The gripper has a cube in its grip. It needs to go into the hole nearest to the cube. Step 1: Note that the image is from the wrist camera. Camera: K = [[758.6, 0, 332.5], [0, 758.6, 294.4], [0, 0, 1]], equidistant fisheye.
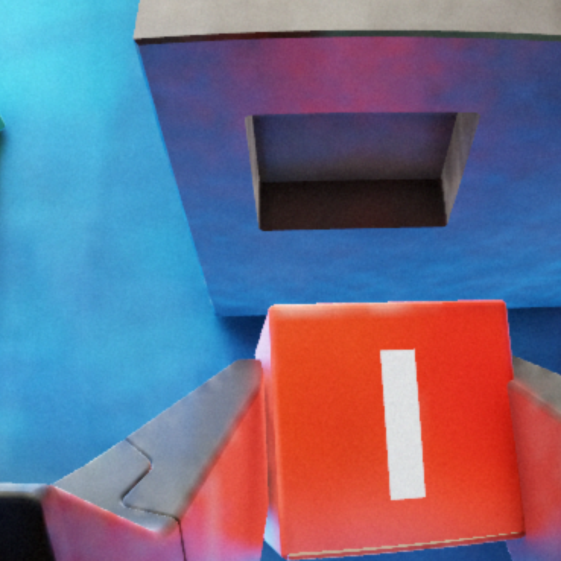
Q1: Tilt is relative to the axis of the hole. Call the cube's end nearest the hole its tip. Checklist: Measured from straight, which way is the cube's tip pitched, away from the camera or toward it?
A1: The tip is pitched 10° toward the camera.

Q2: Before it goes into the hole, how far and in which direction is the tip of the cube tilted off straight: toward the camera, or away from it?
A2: 10° toward the camera

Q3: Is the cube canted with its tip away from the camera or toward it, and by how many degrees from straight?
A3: Tip toward the camera, 10°

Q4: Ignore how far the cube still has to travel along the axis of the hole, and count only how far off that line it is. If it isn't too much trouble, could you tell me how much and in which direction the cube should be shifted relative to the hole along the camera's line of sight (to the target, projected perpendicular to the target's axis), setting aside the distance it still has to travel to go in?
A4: 5.6 mm away from the camera
